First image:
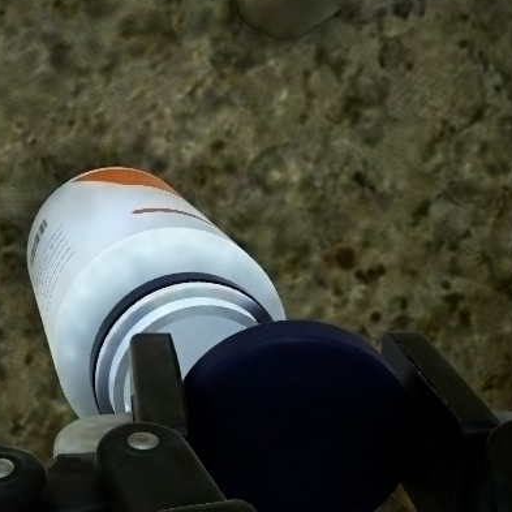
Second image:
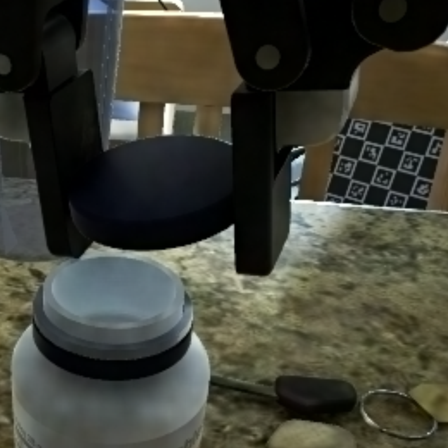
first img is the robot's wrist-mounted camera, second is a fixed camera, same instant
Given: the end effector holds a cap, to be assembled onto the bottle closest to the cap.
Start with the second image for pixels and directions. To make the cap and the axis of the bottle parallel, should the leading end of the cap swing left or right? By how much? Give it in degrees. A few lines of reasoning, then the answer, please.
Leading end at (160, 200)
10 mm back along its center line: (155, 158)
If it were straight, that would be at (164, 156)
The difference has a component of 9.0 px left
At about 4.87 px/mm, that's 9.0 / 4.87 = 1.8 mm
Its back end leans asin(1.8 / 10) = 10° that way, so its leading end points right
=> Left, 10°

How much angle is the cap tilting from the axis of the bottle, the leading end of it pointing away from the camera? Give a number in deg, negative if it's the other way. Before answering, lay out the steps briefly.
If it were straight, the cap would be seen about 65° from end-on
It's seen about 60° from end-on
Its back end leans 65 - 60 = 5° towards the camera, so its leading end points away from the camera
=> 5

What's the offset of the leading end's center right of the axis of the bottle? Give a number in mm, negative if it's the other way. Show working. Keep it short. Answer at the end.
Leading end at (160, 200), bottle at (113, 287)
Gap along the axis ≈ 22.7 mm
Pushed straight on, it lands at (153, 290)
Its miss has a component of 39.5 px right
Scale that way ≈ 4.3 px/mm
Offset = 39.5 / 4.3 = 9.2 mm
=> 9.2

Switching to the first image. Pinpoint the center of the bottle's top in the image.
(200, 389)

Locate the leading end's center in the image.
(286, 423)

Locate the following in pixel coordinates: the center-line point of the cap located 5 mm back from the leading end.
(292, 441)

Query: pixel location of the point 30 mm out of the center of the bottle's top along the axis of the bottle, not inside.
(248, 465)

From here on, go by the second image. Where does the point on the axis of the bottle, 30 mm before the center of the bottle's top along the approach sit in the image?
(119, 166)

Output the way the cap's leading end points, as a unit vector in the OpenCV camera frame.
[0.18, 0.78, 0.60]

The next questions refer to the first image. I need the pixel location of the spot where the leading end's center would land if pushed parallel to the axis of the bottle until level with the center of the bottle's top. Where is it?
(245, 371)

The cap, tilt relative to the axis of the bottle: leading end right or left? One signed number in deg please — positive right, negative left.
8

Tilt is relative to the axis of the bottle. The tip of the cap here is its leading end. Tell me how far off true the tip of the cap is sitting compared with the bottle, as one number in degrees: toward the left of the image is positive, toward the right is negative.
-8°
